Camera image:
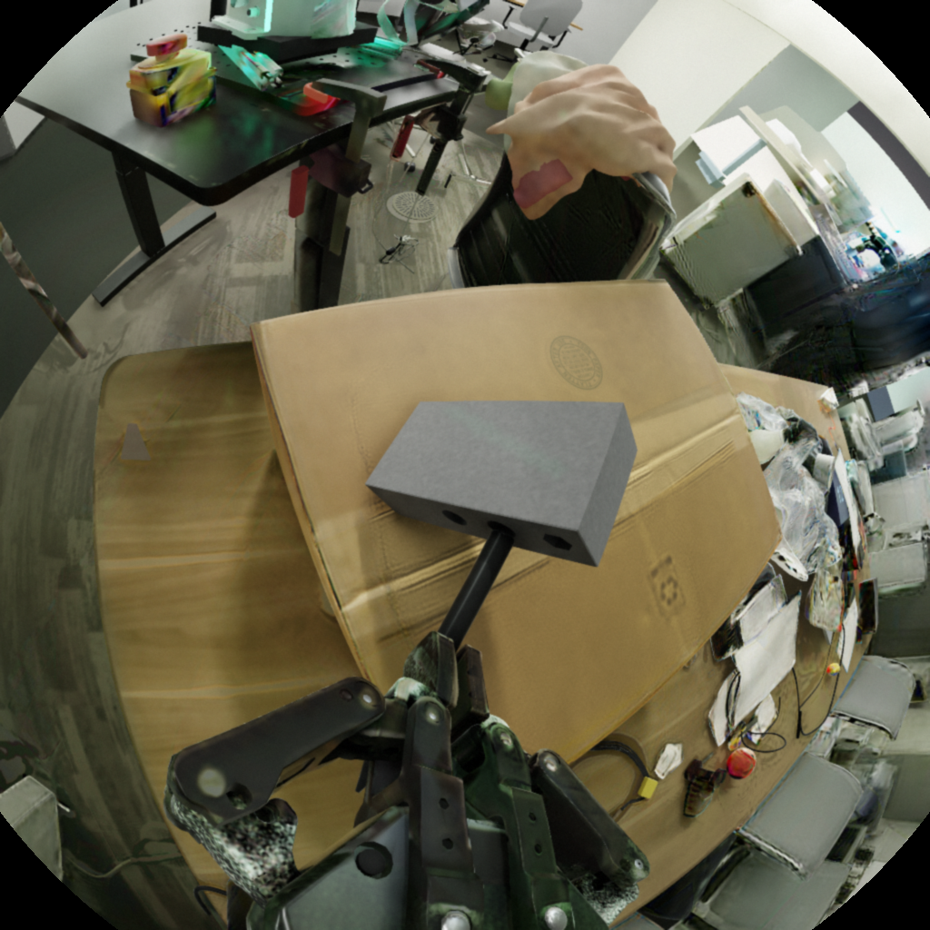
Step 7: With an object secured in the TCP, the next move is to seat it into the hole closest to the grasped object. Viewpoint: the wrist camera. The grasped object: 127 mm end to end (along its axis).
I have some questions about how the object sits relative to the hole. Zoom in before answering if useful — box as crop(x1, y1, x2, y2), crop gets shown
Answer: crop(430, 510, 570, 650)
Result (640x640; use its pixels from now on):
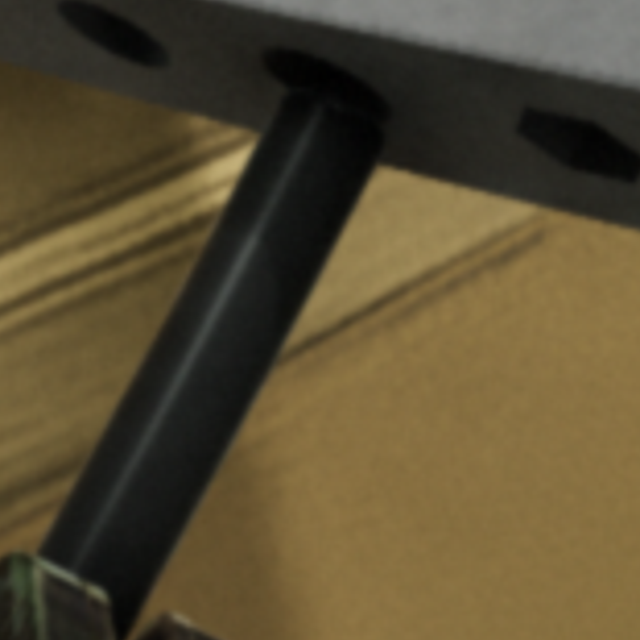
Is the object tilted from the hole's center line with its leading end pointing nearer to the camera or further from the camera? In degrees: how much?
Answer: 3° nearer
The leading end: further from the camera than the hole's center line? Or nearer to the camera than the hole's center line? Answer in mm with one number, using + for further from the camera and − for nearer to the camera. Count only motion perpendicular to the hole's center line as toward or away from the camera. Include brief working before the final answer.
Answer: Leading end at [340, 108], hole at [326, 86]
Gap along the axis ≈ 0.7 mm
Pushed straight in, it lands at [344, 101]
Its miss has a component of 5.6 px further from the camera
Scale that way ≈ 3.41 px/mm
Offset = 5.6 / 3.41 = 1.6 mm
Answer: 1.6
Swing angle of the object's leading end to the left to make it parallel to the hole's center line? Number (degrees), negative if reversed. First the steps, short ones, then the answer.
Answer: Leading end at [340, 108]
30 mm back along its center line: [187, 402]
If it were straight, that would be at [192, 403]
The difference has a component of 4.7 px to the left
At about 11.5 px/mm, that's 4.7 / 11.5 = 0.4 mm
Its rear end leans asin(0.4 / 30) = 1° that way, so its leading end points to the right
Answer: 1
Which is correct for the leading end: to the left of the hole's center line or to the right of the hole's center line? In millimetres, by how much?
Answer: 2.0 mm right
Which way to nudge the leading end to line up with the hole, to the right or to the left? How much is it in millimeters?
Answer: 2.0 mm left
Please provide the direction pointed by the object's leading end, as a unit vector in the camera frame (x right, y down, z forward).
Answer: [0.47, -0.81, 0.34]
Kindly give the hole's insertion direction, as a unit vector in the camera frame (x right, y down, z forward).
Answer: [0.45, -0.80, 0.40]
